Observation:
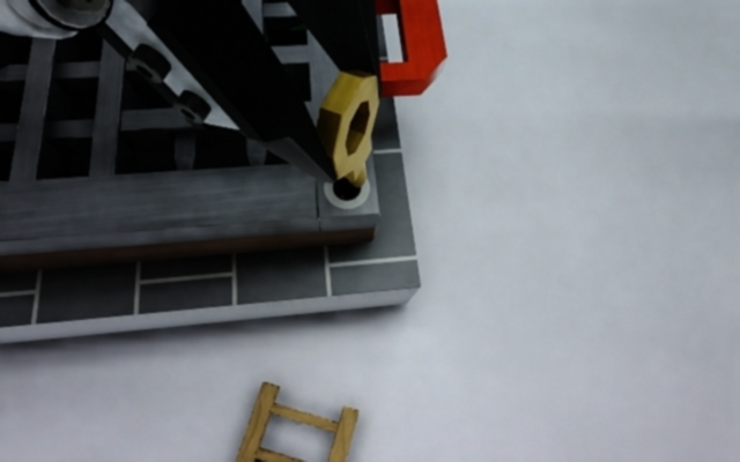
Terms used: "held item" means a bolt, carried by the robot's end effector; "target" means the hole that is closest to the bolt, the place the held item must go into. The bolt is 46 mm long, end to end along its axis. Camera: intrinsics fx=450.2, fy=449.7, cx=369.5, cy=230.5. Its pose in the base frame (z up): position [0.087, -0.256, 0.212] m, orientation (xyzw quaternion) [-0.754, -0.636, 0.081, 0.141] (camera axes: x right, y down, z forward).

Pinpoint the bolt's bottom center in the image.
x=358, y=182
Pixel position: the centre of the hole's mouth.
x=346, y=187
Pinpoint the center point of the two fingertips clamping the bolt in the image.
x=346, y=139
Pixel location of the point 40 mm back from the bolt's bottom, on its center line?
x=344, y=107
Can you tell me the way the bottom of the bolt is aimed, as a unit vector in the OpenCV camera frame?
[0.06, 0.36, 0.93]
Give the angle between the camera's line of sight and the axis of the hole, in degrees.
24 degrees
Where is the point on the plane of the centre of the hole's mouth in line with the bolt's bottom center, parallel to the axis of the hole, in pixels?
x=358, y=184
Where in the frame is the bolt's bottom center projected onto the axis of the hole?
x=347, y=185
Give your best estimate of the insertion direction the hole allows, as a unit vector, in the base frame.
[0.00, 0.00, -1.00]
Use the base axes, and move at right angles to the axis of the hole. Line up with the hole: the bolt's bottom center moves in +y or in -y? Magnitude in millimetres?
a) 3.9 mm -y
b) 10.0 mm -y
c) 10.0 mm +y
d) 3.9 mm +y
a
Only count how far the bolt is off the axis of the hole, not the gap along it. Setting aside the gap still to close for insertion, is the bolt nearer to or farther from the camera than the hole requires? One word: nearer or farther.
farther
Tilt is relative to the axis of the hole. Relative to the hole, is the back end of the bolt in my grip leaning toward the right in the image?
No
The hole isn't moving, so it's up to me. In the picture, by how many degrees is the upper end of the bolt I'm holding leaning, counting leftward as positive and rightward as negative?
7°
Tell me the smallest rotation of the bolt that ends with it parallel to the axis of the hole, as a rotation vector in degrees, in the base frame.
[-6, 4, 0]
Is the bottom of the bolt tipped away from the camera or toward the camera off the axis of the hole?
toward
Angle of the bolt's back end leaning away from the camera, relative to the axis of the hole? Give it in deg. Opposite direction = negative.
2
